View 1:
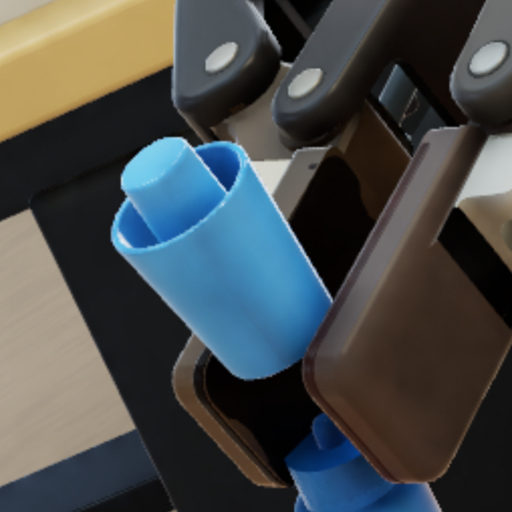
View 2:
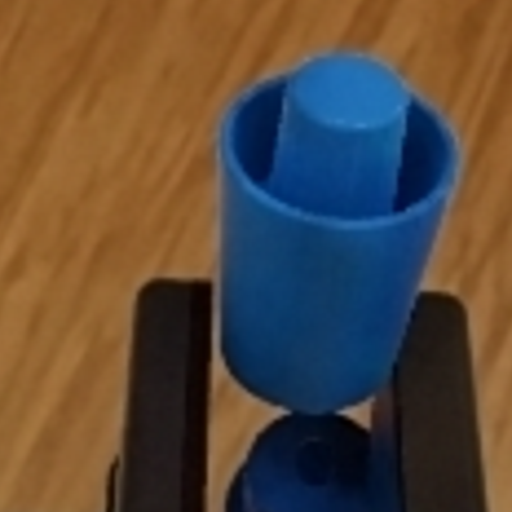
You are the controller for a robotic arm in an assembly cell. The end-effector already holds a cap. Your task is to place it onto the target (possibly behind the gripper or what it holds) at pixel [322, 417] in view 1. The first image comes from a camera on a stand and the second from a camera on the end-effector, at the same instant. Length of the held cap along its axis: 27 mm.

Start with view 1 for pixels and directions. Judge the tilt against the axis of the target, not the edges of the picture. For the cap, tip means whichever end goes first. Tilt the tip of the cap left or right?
Left
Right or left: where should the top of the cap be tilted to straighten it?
right
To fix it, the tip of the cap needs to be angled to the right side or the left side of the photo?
It needs to be angled to the left side.
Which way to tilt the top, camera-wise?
Away from the camera.
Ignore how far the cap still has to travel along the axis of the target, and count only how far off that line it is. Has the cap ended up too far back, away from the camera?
No
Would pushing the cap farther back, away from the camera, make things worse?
No
